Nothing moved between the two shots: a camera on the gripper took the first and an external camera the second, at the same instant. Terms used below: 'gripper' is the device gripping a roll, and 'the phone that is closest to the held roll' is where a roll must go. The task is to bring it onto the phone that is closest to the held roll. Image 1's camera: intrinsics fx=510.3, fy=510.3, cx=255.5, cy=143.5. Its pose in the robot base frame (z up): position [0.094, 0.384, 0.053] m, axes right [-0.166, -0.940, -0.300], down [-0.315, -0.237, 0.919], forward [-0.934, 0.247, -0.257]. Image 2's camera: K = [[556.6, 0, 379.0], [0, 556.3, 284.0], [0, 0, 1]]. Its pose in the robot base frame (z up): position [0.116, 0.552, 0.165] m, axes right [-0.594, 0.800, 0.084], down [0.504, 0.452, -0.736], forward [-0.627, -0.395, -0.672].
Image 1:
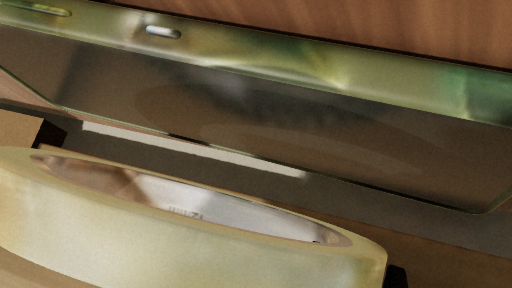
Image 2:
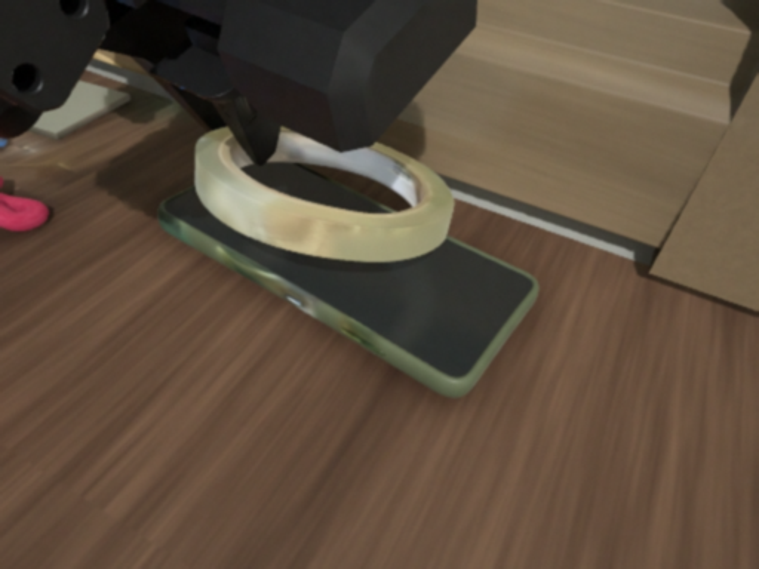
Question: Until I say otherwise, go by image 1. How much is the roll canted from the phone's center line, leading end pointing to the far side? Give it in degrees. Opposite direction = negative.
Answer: -12
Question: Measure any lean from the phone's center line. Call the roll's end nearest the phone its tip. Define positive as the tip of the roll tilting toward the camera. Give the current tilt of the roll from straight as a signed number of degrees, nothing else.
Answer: 12
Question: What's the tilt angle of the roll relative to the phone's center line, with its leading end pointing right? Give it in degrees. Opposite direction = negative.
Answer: -5
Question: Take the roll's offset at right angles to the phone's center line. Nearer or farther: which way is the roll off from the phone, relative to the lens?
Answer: Nearer
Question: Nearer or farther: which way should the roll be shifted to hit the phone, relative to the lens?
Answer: Farther
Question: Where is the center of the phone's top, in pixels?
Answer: (217, 118)
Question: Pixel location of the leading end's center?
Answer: (194, 192)
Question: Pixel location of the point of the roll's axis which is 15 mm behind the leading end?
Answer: (179, 248)
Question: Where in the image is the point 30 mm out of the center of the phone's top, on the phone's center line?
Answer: (182, 217)
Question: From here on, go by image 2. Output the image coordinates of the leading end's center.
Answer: (326, 200)
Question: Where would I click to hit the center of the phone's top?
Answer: (343, 240)
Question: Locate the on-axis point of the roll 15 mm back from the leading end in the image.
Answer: (332, 166)
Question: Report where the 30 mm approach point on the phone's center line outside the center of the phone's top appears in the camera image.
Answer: (346, 183)
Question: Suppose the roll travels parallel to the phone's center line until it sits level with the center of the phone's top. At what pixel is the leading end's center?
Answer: (325, 245)
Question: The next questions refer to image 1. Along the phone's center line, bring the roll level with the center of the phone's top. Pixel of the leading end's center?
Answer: (222, 111)
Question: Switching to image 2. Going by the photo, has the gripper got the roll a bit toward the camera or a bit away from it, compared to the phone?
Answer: A bit toward the camera, 4.0 mm.
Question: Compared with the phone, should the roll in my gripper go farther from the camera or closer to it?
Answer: It should go farther from the camera.
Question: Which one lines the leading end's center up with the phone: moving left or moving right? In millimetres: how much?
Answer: right, 7.7 mm
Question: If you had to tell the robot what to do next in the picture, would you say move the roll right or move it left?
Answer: I'd say move it right.
